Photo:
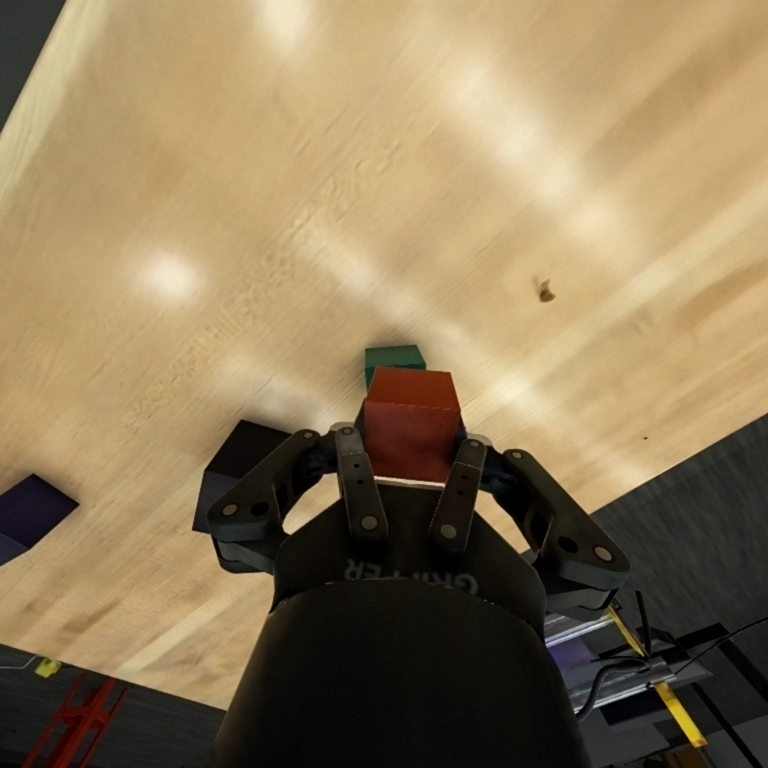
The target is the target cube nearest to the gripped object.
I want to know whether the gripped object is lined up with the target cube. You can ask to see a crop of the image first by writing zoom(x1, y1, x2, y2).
zoom(320, 340, 460, 480)
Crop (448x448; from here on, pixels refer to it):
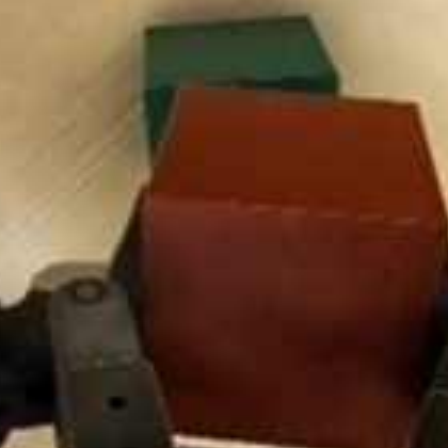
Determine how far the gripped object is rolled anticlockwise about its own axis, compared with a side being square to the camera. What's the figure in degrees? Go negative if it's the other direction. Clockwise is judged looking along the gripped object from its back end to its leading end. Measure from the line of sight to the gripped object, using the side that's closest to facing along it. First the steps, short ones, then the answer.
Across its leading end, its midline runs from (176, 187) to (402, 206)
Square to the camera, that would run from (176, 192) to (403, 201)
So it's rolled about 3° clockwise
Final answer: -3
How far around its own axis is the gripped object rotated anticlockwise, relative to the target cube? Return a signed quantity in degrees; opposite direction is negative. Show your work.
Across its leading end, its midline runs from (176, 187) to (402, 206)
Matched to the target cube, that would run from (176, 197) to (403, 196)
So it's rolled about 6° clockwise
Final answer: -6
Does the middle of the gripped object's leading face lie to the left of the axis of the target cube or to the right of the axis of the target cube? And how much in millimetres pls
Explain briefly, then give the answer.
Leading end at (288, 197), target cube at (245, 170)
Gap along the axis ≈ 13.1 mm
Pushed straight on, it lands at (280, 170)
Its miss has a component of 33.8 px to the right
Scale that way ≈ 4.3 px/mm
Offset = 33.8 / 4.3 = 7.9 mm
Final answer: 7.9 mm right
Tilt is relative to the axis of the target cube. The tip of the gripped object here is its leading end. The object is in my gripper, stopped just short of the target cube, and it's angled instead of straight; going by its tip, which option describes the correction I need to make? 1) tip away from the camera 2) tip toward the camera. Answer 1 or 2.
2
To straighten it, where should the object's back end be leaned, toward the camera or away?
It should be leaned away from the camera.
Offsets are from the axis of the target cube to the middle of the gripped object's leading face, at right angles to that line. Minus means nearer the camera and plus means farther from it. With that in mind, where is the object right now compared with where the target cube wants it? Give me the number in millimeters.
+2.3 mm
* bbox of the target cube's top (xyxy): [141, 73, 341, 259]
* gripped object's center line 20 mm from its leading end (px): (287, 244)
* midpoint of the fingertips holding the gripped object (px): (287, 233)
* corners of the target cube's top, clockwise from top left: (141, 88), (341, 73), (340, 244), (157, 259)
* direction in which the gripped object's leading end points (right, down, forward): [0.10, -0.42, 0.90]
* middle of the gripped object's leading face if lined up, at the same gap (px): (251, 197)
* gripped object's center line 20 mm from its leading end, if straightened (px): (302, 244)
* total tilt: 9 deg
